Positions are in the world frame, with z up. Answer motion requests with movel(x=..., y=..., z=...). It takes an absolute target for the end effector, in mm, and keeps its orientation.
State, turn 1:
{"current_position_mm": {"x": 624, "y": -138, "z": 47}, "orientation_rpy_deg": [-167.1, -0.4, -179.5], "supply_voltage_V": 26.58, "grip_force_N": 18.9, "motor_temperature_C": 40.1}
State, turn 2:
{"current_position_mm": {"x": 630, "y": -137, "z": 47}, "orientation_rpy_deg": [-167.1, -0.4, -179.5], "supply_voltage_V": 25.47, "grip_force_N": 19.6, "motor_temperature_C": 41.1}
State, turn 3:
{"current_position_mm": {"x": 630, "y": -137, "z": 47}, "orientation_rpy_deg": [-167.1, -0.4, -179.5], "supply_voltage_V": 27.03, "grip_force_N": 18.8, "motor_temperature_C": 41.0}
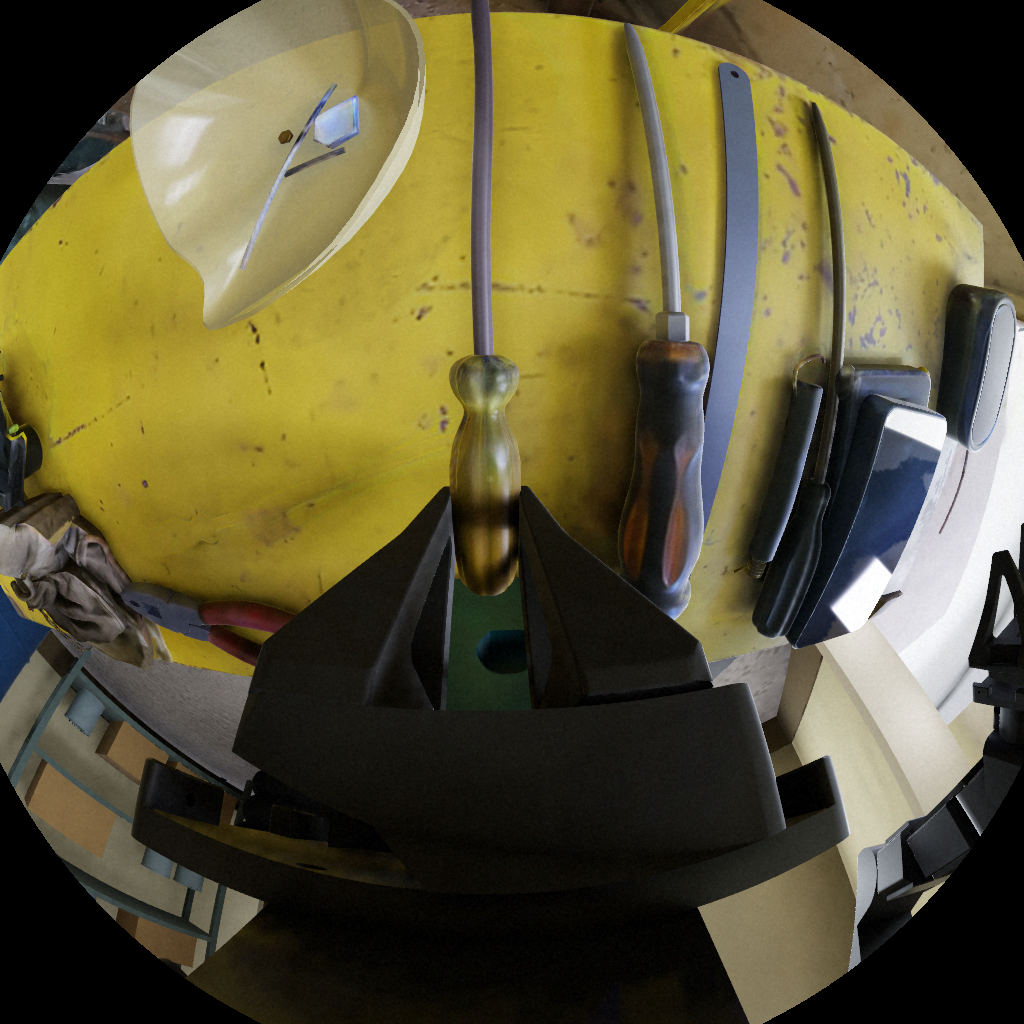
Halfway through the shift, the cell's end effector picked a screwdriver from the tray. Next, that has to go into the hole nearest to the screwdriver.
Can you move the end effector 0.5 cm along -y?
movel(x=630, y=-142, z=47)
